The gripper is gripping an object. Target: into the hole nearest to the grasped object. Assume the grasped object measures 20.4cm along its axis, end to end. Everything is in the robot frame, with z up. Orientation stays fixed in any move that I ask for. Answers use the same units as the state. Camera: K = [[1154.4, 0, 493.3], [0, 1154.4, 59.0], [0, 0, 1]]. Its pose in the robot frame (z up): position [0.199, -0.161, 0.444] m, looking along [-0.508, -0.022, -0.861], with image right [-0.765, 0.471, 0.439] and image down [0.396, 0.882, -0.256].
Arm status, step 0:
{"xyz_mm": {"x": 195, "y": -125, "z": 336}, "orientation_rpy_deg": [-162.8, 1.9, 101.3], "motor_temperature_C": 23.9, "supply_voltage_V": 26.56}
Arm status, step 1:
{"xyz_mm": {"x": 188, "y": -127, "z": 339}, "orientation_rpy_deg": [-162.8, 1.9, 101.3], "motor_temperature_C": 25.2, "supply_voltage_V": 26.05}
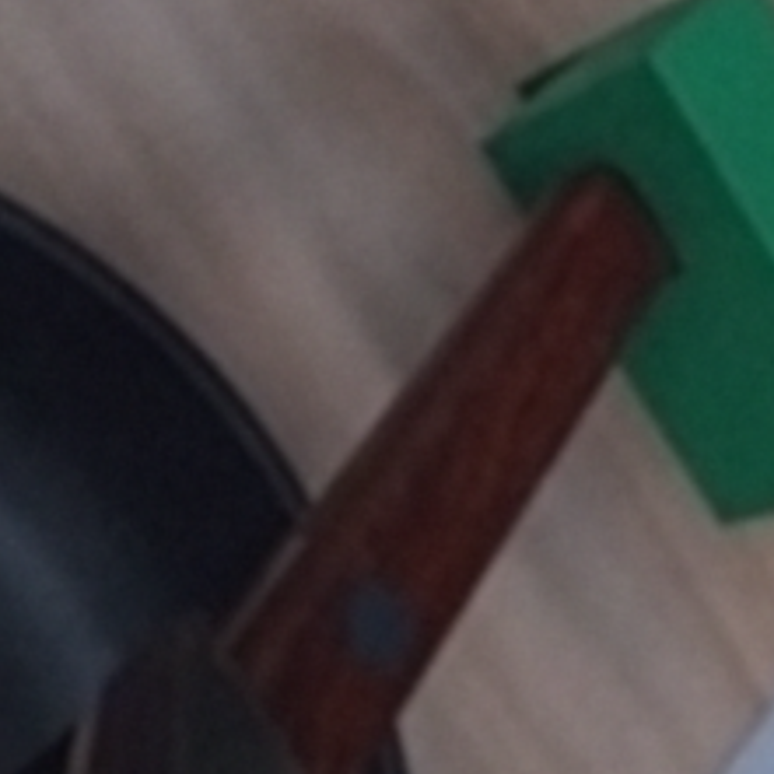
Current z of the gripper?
339

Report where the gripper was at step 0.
{"x": 195, "y": -125, "z": 336}

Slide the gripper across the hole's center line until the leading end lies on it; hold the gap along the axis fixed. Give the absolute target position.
{"x": 188, "y": -126, "z": 338}
